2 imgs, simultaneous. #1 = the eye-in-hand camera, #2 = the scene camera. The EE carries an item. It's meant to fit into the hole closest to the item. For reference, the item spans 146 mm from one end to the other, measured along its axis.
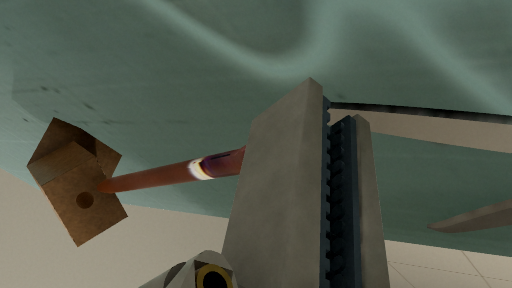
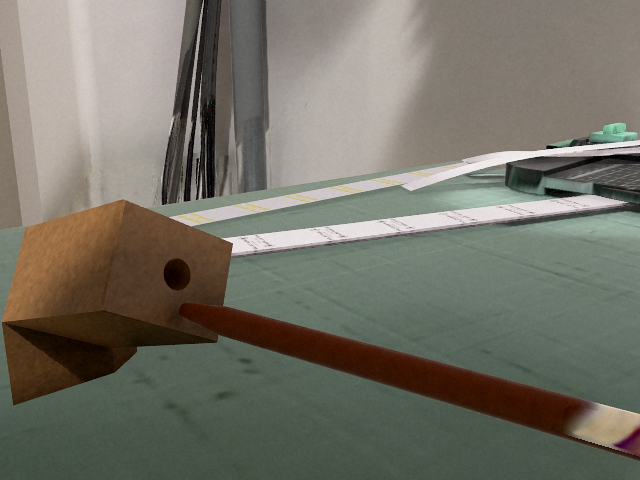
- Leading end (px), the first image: [100, 187]
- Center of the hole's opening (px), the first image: [85, 200]
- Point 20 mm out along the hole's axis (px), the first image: [95, 211]
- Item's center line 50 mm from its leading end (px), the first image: [145, 178]
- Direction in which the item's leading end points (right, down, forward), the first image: [-0.56, 0.13, 0.82]
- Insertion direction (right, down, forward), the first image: [-0.48, -0.15, 0.87]
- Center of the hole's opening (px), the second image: [177, 274]
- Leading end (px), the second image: [184, 310]
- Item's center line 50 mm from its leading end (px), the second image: [368, 360]
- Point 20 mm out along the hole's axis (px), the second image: [233, 265]
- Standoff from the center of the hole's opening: 2.3 mm
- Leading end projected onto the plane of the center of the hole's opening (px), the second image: [178, 310]
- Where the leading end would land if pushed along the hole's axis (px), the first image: [99, 186]

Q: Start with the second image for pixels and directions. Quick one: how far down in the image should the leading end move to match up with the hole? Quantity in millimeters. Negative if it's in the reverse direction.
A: -8.5

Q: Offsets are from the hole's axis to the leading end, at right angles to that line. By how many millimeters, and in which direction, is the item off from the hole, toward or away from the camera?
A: 0.8 mm toward the camera

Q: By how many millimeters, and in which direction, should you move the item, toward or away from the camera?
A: 0.8 mm away from the camera

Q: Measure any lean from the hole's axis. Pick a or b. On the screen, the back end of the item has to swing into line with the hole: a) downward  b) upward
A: b

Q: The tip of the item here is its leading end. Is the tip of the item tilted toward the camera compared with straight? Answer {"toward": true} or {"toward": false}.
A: {"toward": true}

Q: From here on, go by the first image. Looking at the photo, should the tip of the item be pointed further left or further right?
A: It should be pointed further right.
